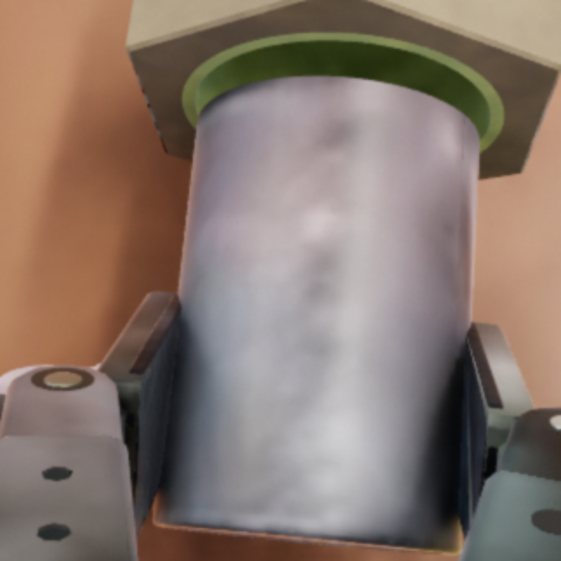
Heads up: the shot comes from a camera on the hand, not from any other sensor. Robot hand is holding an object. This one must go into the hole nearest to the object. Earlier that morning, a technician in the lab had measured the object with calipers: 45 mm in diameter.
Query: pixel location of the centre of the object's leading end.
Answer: (337, 137)
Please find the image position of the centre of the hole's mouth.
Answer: (341, 117)
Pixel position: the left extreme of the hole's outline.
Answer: (195, 107)
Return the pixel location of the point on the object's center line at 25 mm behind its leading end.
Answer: (325, 288)
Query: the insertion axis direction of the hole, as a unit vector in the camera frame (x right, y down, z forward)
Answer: [0.08, -0.91, 0.41]
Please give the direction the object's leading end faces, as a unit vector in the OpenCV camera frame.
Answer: [0.09, -0.93, 0.35]
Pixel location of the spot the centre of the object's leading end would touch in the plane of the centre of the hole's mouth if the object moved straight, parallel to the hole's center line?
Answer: (338, 126)
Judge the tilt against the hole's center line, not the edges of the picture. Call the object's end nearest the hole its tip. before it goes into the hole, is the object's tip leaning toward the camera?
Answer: yes
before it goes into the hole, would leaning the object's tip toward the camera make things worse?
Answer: yes
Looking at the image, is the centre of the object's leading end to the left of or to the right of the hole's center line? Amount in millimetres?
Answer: 0.4 mm left
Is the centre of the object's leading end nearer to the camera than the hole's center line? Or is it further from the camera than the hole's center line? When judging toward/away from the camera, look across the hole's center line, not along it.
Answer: Further
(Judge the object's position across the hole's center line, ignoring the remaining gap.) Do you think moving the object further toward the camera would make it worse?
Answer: No
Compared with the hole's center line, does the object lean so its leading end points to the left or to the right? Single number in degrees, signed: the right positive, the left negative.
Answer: 1
